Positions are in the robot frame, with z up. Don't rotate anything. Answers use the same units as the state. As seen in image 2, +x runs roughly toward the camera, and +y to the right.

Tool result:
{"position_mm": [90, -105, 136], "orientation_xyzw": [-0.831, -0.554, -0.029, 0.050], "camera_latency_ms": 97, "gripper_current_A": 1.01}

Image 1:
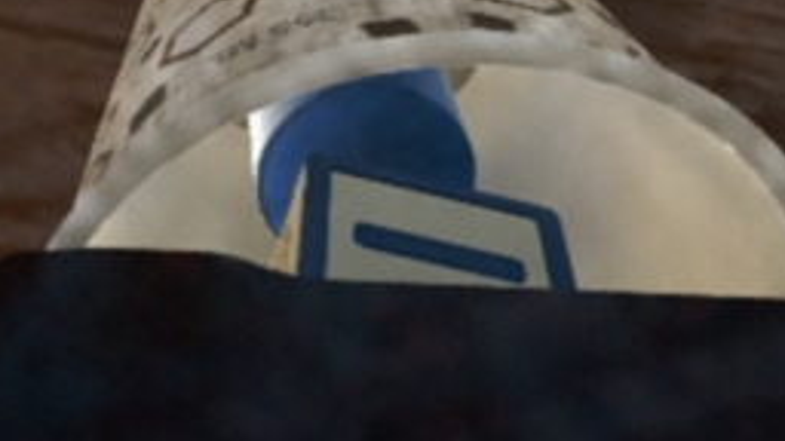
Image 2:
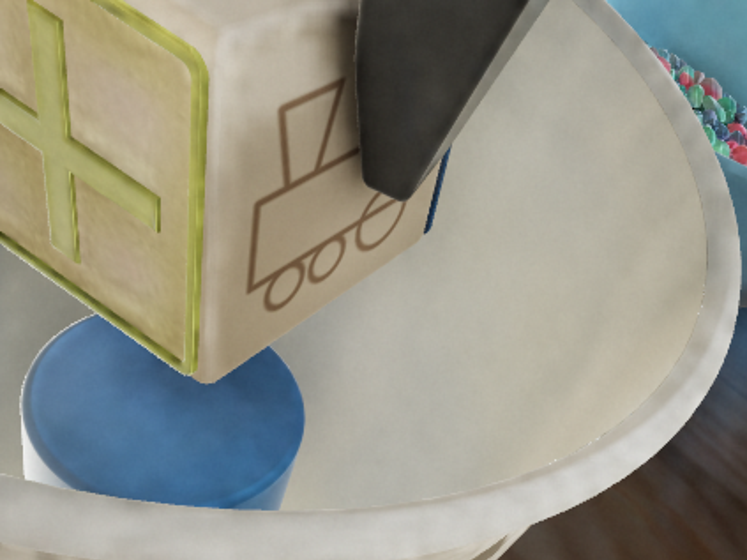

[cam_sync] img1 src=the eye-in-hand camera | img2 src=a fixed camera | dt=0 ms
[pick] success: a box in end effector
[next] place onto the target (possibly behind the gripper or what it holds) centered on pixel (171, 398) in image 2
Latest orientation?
[-0.831, -0.554, -0.029, 0.050]
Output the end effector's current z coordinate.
136
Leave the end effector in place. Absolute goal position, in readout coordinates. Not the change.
[90, -105, 136]
